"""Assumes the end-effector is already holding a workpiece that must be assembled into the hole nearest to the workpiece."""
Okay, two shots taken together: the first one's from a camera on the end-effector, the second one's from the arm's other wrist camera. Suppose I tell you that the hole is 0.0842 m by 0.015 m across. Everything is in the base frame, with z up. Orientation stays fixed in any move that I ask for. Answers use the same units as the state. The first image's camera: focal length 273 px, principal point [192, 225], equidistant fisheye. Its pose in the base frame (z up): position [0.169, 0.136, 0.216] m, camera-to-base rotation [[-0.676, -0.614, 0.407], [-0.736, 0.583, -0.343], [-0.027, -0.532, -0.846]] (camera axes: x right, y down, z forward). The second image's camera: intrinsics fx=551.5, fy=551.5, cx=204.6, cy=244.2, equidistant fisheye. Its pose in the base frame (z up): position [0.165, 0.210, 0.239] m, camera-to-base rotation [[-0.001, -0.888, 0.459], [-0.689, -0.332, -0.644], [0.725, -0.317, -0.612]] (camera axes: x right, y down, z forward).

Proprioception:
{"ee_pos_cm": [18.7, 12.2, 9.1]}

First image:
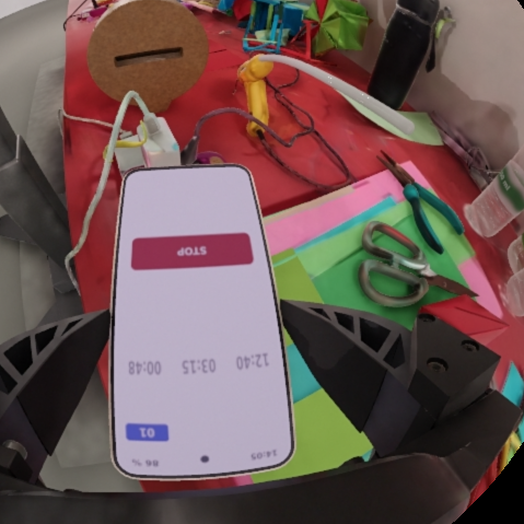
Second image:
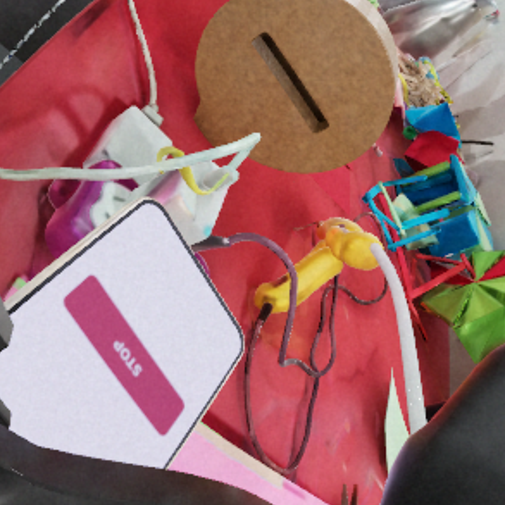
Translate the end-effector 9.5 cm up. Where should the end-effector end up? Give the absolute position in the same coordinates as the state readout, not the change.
[18.7, 12.2, 18.6]
